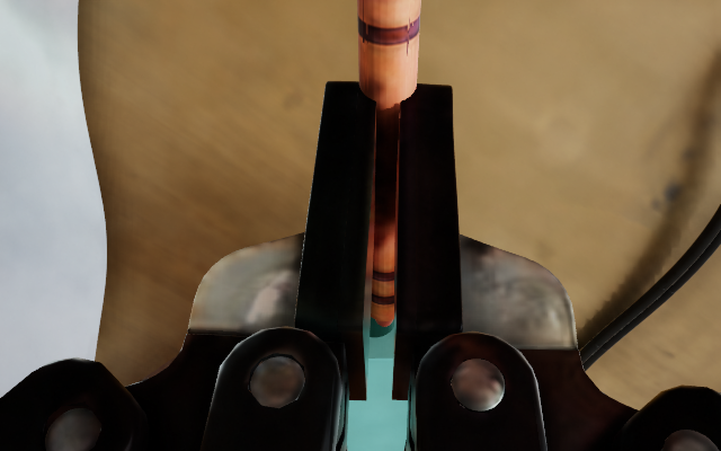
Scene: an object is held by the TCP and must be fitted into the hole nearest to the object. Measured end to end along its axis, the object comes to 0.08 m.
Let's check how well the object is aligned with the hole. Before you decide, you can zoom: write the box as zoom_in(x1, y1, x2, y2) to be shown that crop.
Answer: zoom_in(300, 200, 480, 380)
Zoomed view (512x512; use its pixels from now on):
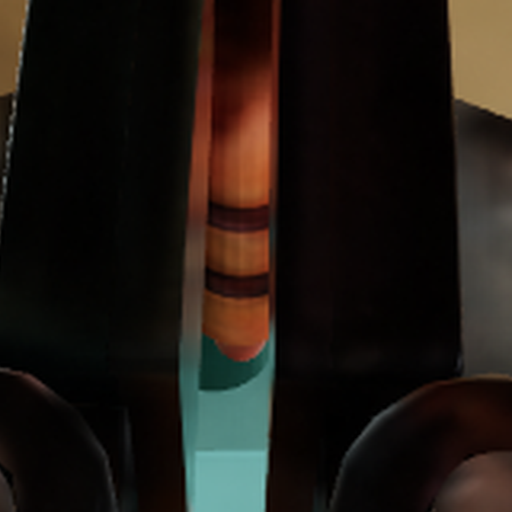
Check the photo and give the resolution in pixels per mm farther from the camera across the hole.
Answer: 11.8
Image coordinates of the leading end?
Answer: (240, 344)
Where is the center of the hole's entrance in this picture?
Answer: (209, 336)
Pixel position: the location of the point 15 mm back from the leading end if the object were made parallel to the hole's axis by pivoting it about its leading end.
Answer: (256, 199)
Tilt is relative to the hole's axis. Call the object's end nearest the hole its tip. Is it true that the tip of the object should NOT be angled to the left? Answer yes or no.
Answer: no
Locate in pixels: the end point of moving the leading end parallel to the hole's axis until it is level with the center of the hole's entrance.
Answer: (238, 361)
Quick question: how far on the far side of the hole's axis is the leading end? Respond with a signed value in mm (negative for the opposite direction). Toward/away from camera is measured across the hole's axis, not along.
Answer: -2
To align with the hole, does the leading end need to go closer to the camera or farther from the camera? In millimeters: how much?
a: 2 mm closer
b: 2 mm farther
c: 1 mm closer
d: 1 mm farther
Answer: b
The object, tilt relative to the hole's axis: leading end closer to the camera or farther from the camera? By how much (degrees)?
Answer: 1° farther
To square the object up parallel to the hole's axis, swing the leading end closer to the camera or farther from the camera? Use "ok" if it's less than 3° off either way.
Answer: ok
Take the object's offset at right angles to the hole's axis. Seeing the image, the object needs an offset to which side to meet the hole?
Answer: The left
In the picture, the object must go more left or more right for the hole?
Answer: More left
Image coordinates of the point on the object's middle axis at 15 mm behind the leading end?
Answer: (241, 201)
